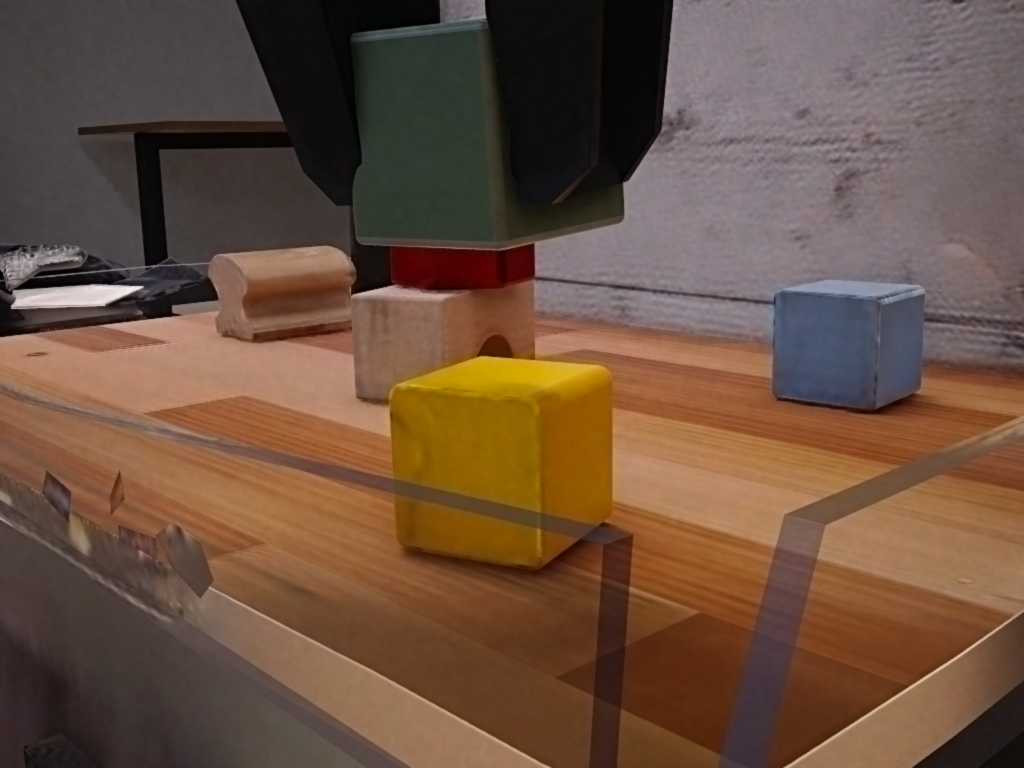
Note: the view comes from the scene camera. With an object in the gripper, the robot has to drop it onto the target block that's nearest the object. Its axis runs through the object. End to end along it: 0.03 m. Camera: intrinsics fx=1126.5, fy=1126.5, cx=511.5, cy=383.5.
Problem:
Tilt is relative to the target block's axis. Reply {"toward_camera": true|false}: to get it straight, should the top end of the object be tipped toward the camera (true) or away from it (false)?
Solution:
{"toward_camera": false}
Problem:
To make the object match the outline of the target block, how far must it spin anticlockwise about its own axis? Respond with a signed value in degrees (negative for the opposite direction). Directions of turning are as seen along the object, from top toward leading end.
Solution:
+12.3
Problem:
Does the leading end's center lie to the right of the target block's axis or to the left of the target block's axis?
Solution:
left
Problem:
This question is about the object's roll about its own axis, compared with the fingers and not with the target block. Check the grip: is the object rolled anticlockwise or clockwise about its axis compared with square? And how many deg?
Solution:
8.7° clockwise
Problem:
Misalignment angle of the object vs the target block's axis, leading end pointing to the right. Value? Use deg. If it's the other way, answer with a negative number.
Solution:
+2.3
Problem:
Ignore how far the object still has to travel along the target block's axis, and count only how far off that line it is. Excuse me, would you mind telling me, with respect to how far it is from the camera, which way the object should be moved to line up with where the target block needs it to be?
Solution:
Farther from the camera
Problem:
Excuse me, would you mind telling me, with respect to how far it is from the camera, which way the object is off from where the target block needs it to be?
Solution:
Too near the camera
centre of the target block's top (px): (503, 373)
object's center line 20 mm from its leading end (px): (482, 99)
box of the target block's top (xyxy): [387, 354, 611, 397]
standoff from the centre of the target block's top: 25.5 mm
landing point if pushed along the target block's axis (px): (495, 400)
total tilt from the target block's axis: 4.0°
